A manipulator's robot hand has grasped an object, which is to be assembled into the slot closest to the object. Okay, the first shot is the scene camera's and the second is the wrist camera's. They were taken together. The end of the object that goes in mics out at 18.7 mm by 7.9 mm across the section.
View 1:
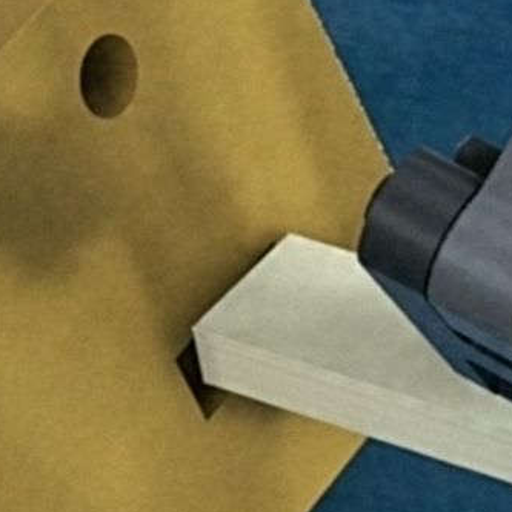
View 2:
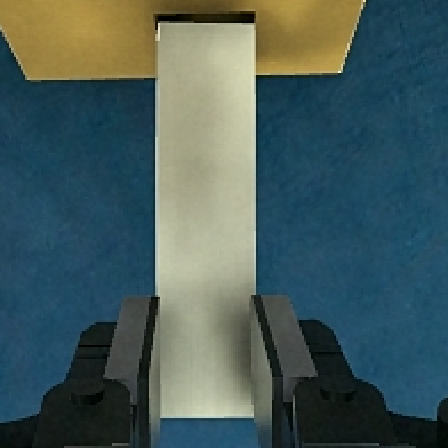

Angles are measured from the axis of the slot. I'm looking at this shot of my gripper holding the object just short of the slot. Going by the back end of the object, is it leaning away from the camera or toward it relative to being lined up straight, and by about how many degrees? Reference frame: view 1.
Away from the camera, 7.7°
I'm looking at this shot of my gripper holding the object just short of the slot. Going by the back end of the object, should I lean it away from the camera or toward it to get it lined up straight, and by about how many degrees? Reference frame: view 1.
Toward the camera, 7.7°
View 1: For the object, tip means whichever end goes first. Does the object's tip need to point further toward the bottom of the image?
Yes
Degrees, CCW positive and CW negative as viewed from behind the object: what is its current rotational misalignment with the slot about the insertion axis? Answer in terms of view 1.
-7.0°
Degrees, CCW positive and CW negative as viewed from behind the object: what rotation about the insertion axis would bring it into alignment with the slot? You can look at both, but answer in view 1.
7.0°
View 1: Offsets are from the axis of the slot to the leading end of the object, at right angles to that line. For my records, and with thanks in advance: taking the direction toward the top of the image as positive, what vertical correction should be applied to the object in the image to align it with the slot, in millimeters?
-2.8 mm
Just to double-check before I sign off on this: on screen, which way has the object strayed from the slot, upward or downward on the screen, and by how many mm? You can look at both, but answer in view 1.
Upward, 2.8 mm
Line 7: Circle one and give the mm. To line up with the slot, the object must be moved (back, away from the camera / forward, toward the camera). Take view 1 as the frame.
Back, away from the camera, 2.8 mm
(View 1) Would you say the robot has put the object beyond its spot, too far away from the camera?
No
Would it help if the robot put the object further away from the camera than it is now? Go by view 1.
Yes
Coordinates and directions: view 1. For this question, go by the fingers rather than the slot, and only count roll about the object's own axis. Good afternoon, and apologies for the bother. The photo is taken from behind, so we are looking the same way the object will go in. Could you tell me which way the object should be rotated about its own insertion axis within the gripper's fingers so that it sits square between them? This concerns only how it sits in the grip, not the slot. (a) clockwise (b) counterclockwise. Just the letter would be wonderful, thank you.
b
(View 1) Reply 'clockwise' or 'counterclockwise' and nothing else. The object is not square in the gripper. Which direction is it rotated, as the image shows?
clockwise
